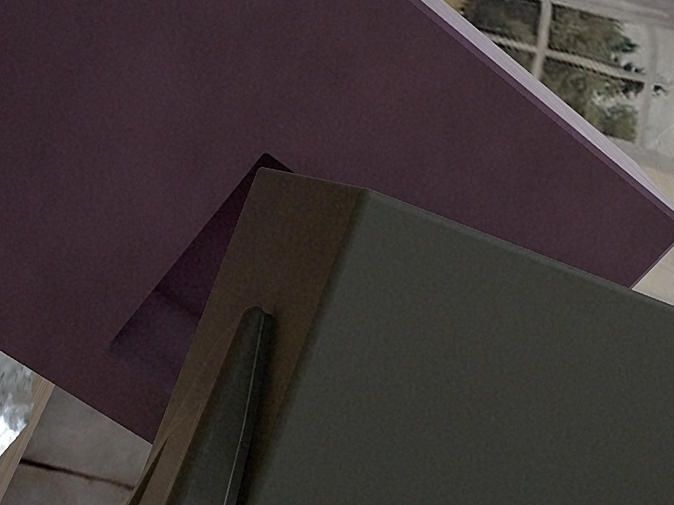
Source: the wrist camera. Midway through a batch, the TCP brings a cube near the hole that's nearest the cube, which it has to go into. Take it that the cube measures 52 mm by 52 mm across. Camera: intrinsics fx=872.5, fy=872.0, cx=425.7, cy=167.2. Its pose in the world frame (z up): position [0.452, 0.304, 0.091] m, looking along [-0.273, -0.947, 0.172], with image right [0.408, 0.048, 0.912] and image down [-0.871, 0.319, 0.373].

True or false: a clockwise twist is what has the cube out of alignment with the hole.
False

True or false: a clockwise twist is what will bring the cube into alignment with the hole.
True

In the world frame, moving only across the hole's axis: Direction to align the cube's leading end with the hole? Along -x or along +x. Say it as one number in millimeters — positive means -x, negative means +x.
13.4

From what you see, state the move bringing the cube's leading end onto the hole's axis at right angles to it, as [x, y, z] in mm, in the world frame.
[-13.4, 0.0, -7.4]

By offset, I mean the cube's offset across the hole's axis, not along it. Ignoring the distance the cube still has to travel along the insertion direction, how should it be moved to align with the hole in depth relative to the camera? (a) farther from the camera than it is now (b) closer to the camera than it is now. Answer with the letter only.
a

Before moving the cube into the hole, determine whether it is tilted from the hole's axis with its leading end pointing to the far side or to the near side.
far side

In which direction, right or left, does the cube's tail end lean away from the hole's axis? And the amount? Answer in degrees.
right, 17°

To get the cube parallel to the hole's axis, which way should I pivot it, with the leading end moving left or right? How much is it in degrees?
right, 17°

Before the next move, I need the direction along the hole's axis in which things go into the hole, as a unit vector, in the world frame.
[0.00, -1.00, 0.00]
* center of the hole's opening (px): [293, 332]
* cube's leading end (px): [349, 368]
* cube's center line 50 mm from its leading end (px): [485, 483]
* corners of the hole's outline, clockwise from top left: [265, 151], [483, 312], [318, 489], [102, 352]
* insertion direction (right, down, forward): [-0.05, -0.32, 0.95]
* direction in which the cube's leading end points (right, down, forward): [-0.38, -0.04, 0.92]
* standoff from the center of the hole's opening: 29.2 mm
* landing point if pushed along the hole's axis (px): [354, 288]
